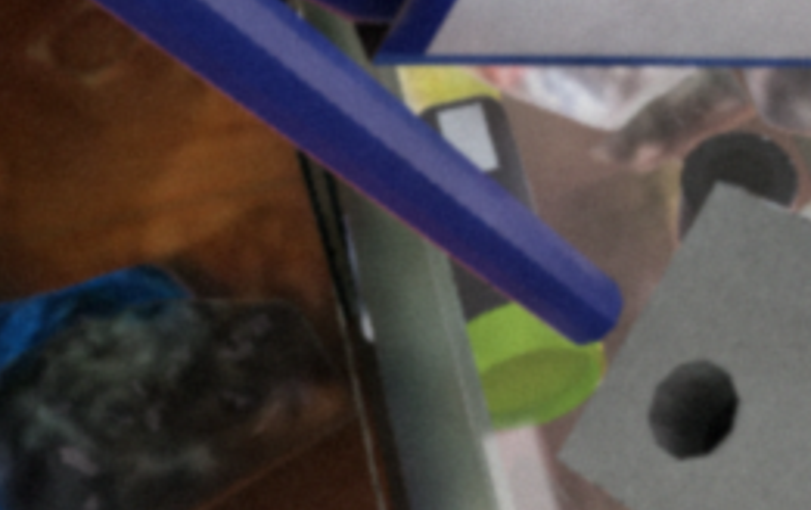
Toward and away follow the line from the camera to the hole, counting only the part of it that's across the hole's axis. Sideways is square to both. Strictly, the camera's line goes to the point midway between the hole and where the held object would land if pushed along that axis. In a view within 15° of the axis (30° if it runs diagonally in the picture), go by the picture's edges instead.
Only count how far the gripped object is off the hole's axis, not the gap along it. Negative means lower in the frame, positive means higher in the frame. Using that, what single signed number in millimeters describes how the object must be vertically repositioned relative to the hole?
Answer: -2.8 mm
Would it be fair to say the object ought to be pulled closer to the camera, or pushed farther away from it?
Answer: pulled
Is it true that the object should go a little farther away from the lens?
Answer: No
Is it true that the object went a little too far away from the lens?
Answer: Yes
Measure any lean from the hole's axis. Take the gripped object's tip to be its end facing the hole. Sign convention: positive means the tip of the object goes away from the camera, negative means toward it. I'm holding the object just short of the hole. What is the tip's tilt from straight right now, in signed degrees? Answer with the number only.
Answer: -6
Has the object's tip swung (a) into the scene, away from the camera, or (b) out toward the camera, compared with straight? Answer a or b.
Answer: b
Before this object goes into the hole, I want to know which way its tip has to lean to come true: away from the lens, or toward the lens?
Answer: Away from the lens
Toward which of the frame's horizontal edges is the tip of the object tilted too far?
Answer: Toward the bottom edge
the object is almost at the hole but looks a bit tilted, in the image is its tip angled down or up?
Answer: its tip is angled down.
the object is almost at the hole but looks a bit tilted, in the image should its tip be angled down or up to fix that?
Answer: its tip should be angled up.
